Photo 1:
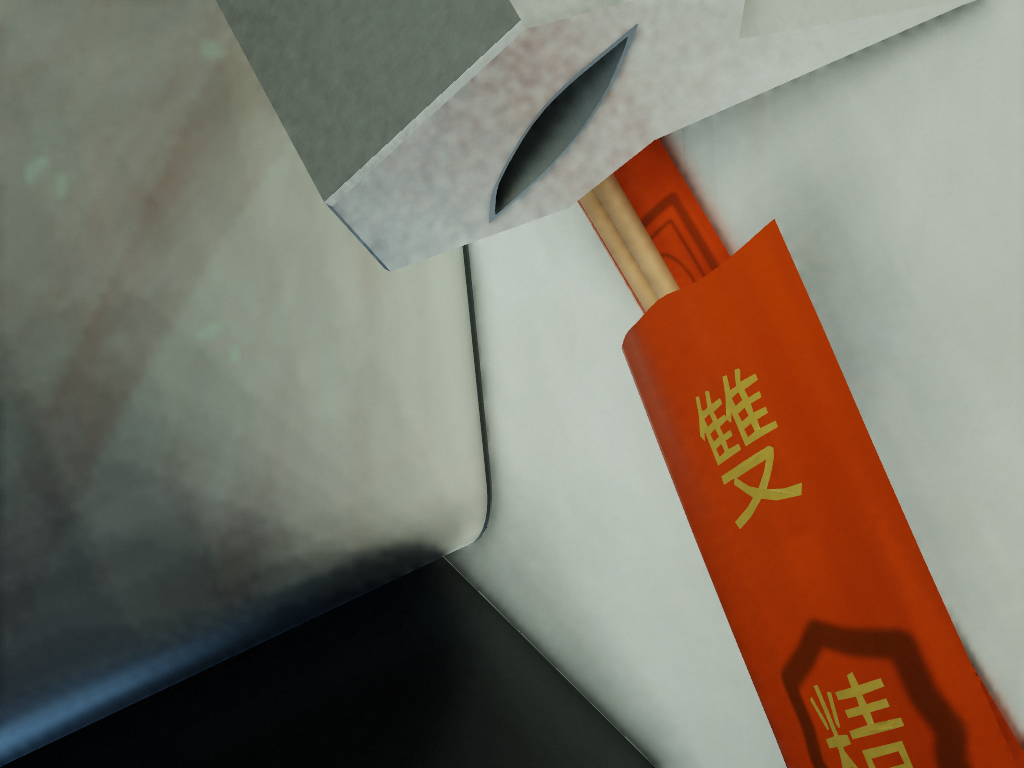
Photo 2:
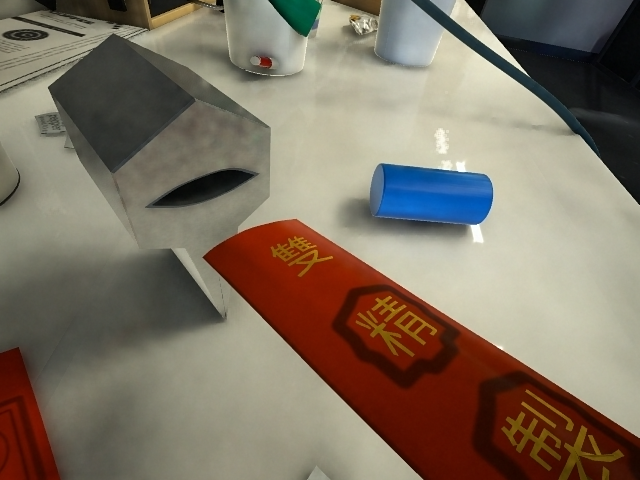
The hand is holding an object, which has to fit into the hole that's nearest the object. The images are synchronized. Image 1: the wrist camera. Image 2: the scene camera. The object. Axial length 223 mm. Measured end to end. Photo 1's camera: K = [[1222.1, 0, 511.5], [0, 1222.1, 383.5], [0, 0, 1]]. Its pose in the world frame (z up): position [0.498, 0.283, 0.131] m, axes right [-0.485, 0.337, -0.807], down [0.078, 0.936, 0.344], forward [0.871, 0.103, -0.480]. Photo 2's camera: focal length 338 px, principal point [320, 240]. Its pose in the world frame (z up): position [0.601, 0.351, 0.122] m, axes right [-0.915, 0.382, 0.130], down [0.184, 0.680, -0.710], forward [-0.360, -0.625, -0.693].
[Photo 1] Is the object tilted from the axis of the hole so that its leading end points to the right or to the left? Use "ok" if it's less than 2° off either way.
right
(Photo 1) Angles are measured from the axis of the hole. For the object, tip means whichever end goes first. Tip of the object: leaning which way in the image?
Right
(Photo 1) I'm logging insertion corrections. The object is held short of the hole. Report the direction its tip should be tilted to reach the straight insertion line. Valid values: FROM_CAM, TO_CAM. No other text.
TO_CAM
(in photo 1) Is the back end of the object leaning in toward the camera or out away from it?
toward
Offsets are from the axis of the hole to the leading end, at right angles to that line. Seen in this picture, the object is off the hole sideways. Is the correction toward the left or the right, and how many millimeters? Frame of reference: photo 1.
Toward the left, 3.7 mm
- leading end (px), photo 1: [686, 284]
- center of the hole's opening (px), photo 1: [551, 136]
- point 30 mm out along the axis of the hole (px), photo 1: [714, 414]
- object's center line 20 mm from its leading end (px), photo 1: [771, 489]
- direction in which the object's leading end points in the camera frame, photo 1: [-0.33, -0.91, 0.27]
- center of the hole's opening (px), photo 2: [208, 187]
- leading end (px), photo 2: [252, 234]
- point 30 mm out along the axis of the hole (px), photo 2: [274, 256]
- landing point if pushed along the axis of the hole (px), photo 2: [214, 196]
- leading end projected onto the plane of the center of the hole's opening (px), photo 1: [587, 117]
